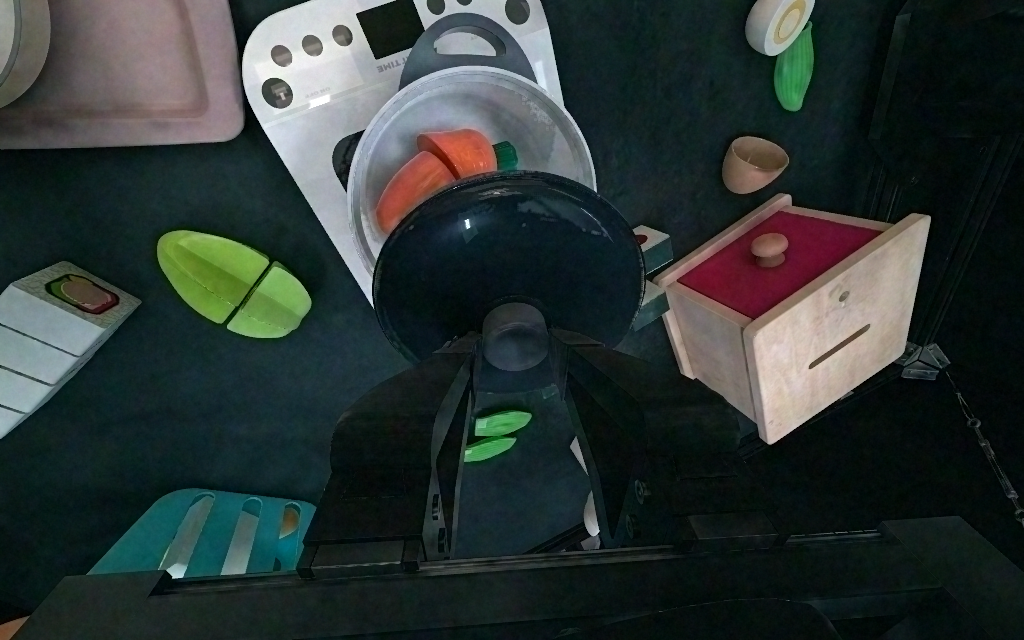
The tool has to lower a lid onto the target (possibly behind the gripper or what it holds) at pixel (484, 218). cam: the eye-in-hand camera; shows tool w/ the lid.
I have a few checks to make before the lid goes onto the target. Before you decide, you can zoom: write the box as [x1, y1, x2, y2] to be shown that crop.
[190, 0, 730, 540]
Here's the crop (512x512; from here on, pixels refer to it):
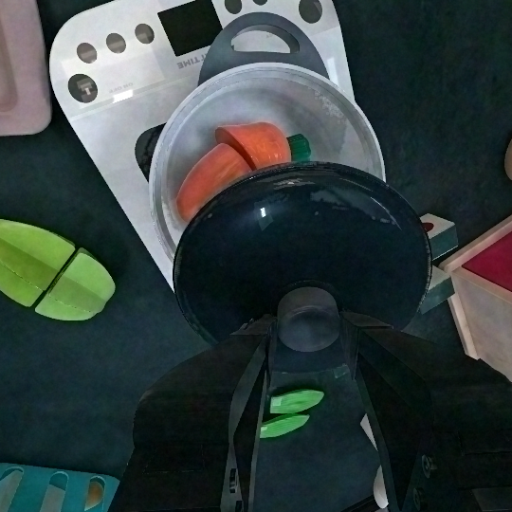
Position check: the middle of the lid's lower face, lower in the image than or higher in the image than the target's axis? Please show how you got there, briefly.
Leading end at (304, 285), target at (279, 207)
Gap along the axis ≈ 26.3 mm
Pushed straight on, it lands at (289, 265)
Its miss has a component of 59.4 px toward the bottom of the picture
Scale that way ≈ 1.91 px/mm
Offset = 59.4 / 1.91 = 31.1 mm
Final answer: lower
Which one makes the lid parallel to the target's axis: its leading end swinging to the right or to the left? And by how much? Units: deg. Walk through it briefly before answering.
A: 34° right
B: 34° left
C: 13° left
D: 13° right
Leading end at (304, 285)
20 mm back along its center line: (308, 315)
If it were straight, that would be at (319, 305)
The difference has a component of 10.4 px to the left
At about 2.26 px/mm, that's 10.4 / 2.26 = 4.6 mm
Its back end leans asin(4.6 / 20) = 13° that way, so its leading end points to the right
Final answer: C
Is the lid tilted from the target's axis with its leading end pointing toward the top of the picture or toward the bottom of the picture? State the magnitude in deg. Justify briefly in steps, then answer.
Leading end at (304, 285)
20 mm back along its center line: (308, 315)
If it were straight, that would be at (319, 305)
The difference has a component of 9.6 px toward the bottom of the picture
At about 2.07 px/mm, that's 9.6 / 2.07 = 4.6 mm
Its back end leans asin(4.6 / 20) = 13° that way, so its leading end points toward the top of the picture
Final answer: 13° up
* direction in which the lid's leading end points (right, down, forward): [-0.08, -0.66, 0.75]
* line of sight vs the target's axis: 19°
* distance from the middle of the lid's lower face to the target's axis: 31.3 mm
